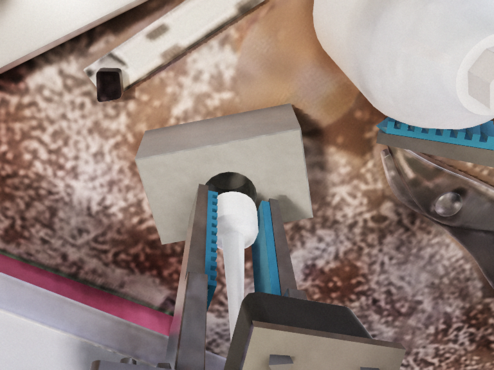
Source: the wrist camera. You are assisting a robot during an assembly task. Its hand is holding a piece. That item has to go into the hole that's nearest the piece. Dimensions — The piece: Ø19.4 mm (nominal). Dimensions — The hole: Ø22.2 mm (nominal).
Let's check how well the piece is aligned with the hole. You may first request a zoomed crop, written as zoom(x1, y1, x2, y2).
zoom(110, 120, 330, 340)
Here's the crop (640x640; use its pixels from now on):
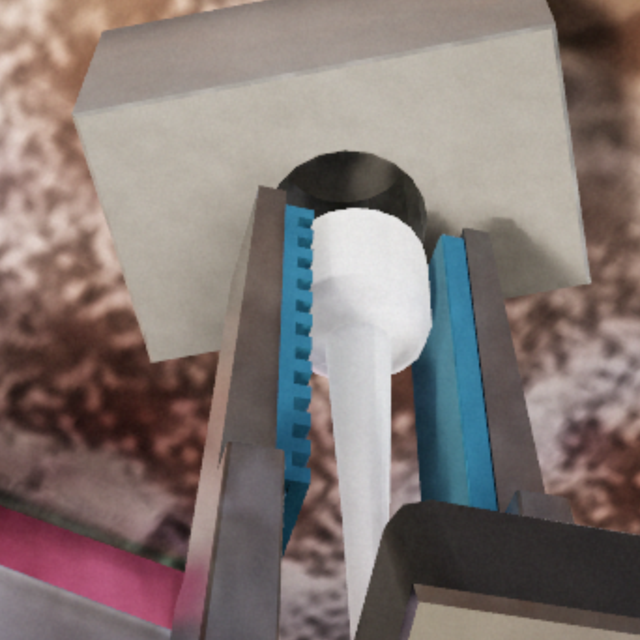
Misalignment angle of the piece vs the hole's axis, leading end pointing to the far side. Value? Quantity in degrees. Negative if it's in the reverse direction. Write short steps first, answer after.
If it were straight, the piece would be seen about 31° from end-on
It's seen about 41° from end-on
Its rear end leans 41 - 31 = 10° to the far side, so its leading end points to the near side
Answer: -10
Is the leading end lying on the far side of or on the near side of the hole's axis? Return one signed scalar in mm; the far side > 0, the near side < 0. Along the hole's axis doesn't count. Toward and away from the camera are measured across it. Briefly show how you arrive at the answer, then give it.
Leading end at (354, 262), hole at (347, 222)
Gap along the axis ≈ 7.8 mm
Pushed straight in, it lands at (353, 234)
Its miss has a component of 12.2 px to the far side
Scale that way ≈ 6.24 px/mm
Offset = 12.2 / 6.24 = 2.0 mm
Answer: 2.0
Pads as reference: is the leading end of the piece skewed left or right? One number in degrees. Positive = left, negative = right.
1
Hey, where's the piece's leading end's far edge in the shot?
(357, 315)
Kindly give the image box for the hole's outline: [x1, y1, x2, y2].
[267, 151, 427, 290]
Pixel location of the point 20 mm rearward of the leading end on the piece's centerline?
(359, 368)
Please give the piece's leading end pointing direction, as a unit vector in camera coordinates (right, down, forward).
[-0.05, -0.61, 0.79]
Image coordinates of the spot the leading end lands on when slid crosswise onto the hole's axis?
(348, 250)
